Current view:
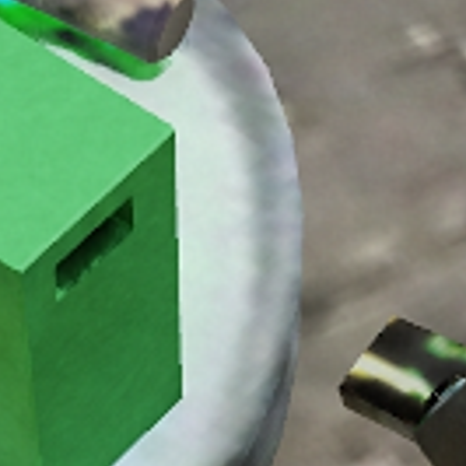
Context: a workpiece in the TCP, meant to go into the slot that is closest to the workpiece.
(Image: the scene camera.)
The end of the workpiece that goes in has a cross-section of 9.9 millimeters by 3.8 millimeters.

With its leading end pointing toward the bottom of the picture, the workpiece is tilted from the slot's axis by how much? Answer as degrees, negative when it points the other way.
6
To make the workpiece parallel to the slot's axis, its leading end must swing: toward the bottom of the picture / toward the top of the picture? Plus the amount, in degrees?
up, 6 deg
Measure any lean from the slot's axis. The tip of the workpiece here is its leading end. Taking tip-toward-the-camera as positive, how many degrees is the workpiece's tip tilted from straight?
-7 degrees
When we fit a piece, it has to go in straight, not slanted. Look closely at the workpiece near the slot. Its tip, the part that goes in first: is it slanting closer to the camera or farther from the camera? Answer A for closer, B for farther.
B
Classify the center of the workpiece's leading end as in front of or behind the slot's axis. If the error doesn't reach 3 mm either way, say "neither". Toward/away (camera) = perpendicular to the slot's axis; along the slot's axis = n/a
neither
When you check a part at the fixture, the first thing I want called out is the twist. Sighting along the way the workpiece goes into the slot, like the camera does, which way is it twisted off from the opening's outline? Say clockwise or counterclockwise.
counterclockwise
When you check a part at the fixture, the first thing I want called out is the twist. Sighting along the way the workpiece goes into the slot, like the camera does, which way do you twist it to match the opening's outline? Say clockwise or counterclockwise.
clockwise
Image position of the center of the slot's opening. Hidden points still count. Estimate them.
x=94, y=248
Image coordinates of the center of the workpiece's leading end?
x=368, y=360
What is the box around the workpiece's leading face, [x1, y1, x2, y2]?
[335, 312, 399, 407]
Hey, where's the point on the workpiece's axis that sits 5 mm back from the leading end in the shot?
x=411, y=380
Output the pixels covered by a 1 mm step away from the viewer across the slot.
4.3
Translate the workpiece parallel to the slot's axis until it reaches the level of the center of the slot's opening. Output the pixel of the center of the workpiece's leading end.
x=124, y=204
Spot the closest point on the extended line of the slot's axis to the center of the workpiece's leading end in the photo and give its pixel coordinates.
x=336, y=406
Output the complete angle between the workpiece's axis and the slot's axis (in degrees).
10 deg
